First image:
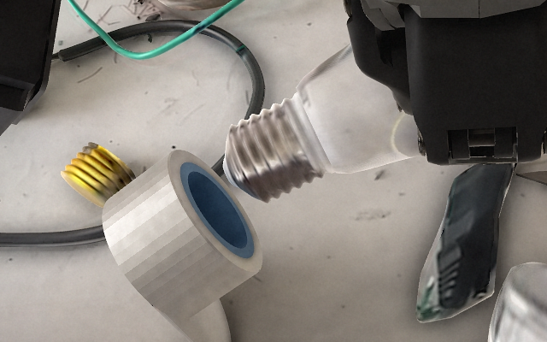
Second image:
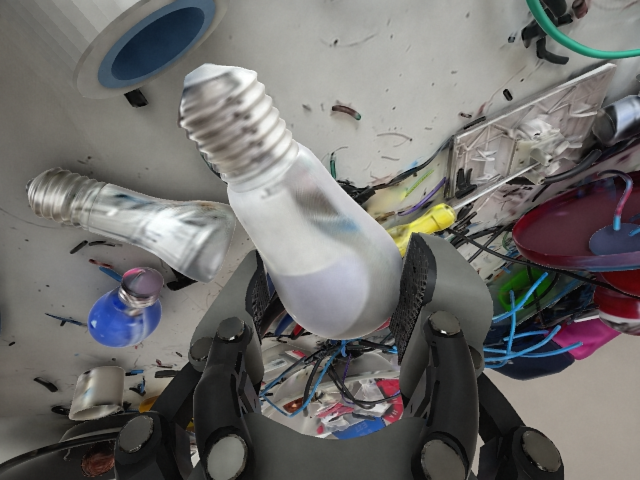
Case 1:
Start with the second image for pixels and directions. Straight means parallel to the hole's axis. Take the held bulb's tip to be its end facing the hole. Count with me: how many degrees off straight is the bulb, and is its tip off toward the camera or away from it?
12 degrees, toward the camera.
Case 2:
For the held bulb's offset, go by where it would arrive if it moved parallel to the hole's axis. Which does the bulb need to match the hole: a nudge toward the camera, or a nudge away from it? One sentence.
It needs a nudge away from the camera.
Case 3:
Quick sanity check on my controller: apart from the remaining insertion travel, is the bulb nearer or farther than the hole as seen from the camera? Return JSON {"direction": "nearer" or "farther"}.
{"direction": "nearer"}
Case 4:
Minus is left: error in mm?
3.8 mm
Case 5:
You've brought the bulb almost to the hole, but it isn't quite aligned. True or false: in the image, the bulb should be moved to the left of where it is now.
True
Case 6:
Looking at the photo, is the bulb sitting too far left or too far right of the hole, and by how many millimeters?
Too far right, 3.8 mm
